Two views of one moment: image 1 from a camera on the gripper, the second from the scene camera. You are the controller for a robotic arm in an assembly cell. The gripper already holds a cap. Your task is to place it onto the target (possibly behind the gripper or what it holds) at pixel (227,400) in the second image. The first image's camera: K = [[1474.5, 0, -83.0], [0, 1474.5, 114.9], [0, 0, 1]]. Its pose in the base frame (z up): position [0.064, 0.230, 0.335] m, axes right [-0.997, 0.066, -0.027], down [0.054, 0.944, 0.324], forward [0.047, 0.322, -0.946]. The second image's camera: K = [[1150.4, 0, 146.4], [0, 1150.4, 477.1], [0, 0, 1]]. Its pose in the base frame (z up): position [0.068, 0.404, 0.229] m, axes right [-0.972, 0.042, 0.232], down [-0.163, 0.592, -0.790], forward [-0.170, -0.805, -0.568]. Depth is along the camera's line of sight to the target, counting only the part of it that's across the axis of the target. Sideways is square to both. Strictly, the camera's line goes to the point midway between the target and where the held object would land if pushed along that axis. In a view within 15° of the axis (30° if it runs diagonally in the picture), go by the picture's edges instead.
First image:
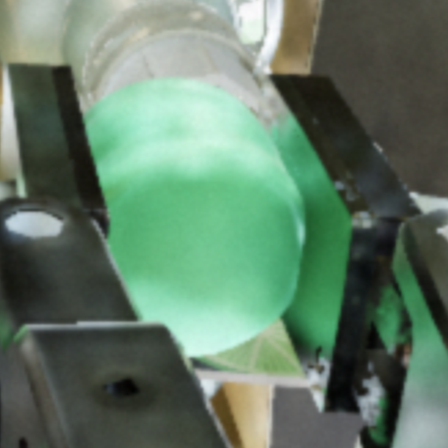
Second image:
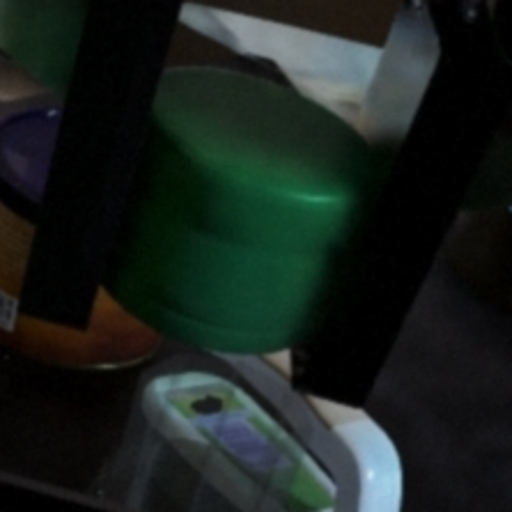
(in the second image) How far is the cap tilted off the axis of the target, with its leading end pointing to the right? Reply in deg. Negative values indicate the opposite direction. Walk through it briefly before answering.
Leading end at [203, 283]
10 mm back along its center line: [233, 201]
If it were straight, that would be at [229, 196]
The difference has a component of 6.0 px to the right
At about 9.86 px/mm, that's 6.0 / 9.86 = 0.6 mm
Its rear end leans asin(0.6 / 10) = 3° that way, so its leading end points to the left
Final answer: -3
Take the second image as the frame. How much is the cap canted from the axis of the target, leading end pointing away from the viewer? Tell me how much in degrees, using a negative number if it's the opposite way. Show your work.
Leading end at [203, 283]
10 mm back along its center line: [233, 201]
If it were straight, that would be at [229, 196]
The difference has a component of 3.2 px toward the viewer
At about 3.56 px/mm, that's 3.2 / 3.56 = 0.9 mm
Its rear end leans asin(0.9 / 10) = 5° that way, so its leading end points away from the viewer
Final answer: 5
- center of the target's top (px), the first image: [198, 151]
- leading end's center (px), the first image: [162, 177]
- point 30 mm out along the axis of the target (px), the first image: [242, 252]
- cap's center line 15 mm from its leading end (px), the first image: [186, 242]
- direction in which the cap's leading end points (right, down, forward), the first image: [-0.02, -0.42, 0.91]
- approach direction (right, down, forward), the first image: [0.03, -0.32, 0.95]
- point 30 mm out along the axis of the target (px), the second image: [310, 146]
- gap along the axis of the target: 12.7 mm
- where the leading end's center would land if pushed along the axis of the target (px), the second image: [174, 382]
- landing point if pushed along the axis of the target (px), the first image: [148, 140]
